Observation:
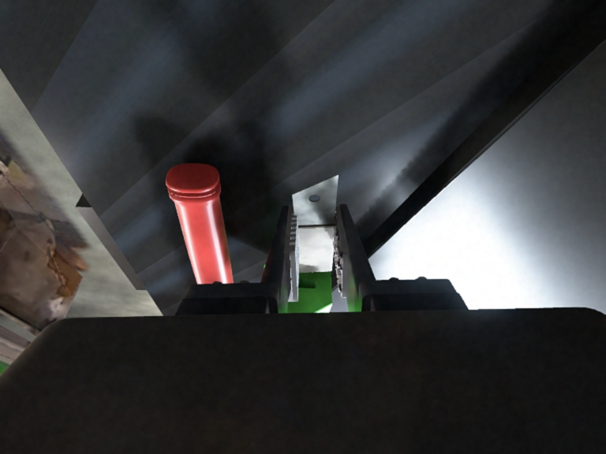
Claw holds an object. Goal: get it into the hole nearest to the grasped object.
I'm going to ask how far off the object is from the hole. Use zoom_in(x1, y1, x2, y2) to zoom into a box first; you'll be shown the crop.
zoom_in(230, 160, 390, 320)
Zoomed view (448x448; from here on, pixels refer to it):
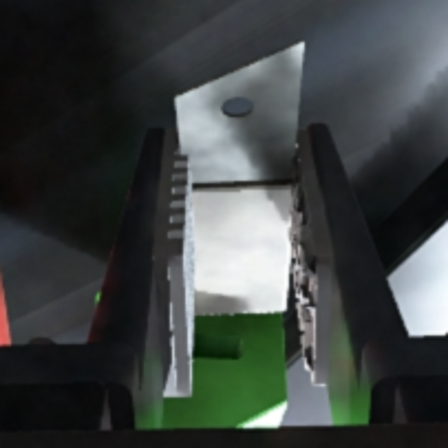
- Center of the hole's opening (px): (190, 345)
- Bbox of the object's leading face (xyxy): [193, 305, 281, 317]
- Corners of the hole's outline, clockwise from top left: (137, 331), (242, 335), (243, 359), (136, 355)
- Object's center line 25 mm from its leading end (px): (240, 254)
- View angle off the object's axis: 25 degrees
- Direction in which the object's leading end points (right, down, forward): [0.01, 0.53, 0.85]
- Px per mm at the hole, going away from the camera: 4.2
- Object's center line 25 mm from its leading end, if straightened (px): (253, 246)
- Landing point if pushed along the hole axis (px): (232, 329)
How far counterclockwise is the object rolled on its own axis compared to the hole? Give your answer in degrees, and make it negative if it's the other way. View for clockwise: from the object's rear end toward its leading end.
2
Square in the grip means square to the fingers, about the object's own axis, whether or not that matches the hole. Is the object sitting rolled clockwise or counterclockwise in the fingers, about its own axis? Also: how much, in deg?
1 degree counterclockwise
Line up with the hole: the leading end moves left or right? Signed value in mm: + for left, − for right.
8.2
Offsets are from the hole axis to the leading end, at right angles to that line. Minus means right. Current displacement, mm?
-8.2 mm
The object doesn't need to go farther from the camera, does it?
No, it doesn't.
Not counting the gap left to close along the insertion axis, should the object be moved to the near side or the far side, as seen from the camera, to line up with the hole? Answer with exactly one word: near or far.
near
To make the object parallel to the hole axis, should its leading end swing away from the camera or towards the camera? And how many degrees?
6 degrees towards
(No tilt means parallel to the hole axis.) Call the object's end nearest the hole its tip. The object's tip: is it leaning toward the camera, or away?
away
